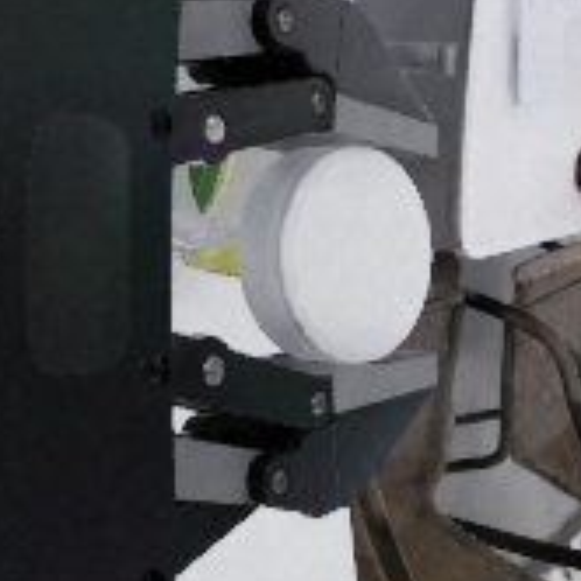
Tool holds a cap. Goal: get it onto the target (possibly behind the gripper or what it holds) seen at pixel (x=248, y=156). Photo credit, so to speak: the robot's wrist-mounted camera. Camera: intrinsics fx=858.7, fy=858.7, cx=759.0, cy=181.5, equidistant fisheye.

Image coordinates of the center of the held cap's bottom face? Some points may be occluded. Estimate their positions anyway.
(320, 253)
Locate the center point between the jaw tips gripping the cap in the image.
(379, 254)
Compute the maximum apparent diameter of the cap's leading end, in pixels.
215 px
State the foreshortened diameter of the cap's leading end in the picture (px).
154 px
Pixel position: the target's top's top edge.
(265, 66)
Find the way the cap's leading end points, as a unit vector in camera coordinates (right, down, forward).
[-0.95, 0.04, 0.32]
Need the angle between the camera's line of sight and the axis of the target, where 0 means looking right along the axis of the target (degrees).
44.9°
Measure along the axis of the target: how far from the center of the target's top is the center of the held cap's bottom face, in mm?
18 mm
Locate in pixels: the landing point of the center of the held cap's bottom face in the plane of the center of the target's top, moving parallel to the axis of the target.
(251, 239)
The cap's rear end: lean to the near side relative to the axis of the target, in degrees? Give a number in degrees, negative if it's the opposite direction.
8.8
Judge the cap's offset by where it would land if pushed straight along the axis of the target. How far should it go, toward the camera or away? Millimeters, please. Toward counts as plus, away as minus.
+5 mm
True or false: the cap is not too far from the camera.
False
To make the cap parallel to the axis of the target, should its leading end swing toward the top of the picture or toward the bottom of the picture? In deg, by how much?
up, 7.0°
